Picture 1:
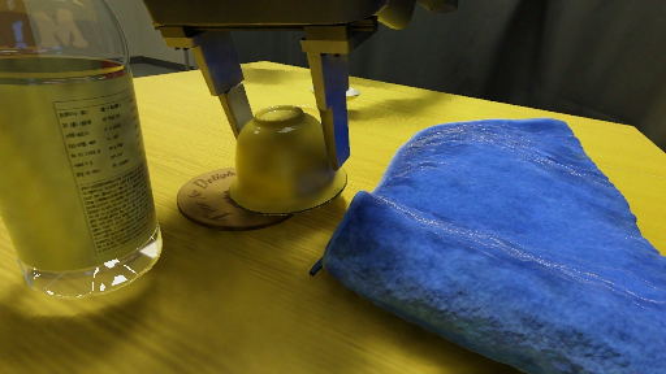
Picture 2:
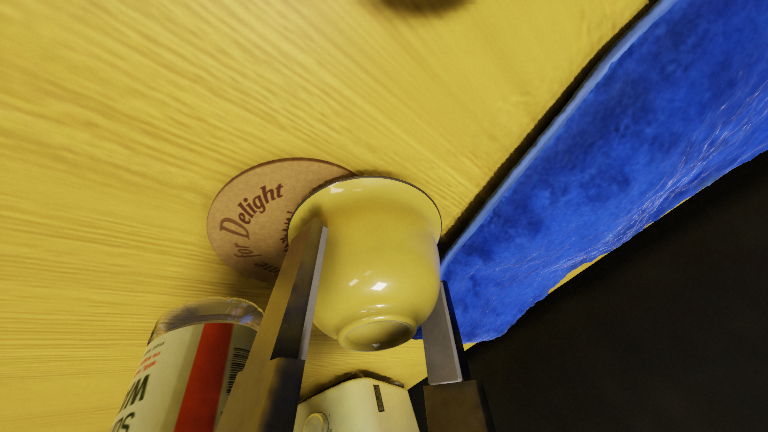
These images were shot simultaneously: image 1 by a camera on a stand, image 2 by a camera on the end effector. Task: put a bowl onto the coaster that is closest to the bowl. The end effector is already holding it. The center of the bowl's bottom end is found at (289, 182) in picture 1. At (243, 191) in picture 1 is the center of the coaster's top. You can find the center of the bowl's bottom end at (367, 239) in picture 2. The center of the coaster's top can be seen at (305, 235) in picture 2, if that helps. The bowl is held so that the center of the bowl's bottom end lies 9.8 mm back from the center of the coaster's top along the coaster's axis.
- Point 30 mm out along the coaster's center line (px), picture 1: (242, 156)
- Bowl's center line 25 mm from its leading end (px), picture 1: (284, 153)
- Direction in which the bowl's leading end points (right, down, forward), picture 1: [0.06, 0.86, 0.51]
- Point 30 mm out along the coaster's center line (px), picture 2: (308, 277)
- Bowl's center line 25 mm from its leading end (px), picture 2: (371, 275)
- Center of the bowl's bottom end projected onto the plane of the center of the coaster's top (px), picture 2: (363, 229)
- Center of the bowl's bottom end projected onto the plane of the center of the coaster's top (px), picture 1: (288, 193)
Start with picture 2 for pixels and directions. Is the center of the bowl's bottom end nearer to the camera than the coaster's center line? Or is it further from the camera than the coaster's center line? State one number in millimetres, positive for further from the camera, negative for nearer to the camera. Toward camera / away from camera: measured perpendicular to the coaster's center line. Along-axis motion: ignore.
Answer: 5
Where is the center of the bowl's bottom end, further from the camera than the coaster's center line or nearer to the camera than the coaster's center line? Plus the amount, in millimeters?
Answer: 5 mm further
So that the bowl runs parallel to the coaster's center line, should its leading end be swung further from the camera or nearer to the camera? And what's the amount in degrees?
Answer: 1° further
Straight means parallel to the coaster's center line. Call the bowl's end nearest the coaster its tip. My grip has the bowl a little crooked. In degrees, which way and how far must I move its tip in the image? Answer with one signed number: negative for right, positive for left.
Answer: 9°
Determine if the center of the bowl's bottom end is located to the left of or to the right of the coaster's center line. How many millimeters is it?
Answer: 35 mm right
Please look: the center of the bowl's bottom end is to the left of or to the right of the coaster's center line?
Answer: Right
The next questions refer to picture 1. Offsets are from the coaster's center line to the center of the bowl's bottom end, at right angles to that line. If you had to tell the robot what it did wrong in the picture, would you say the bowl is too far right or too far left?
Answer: I'd say it's too far right.
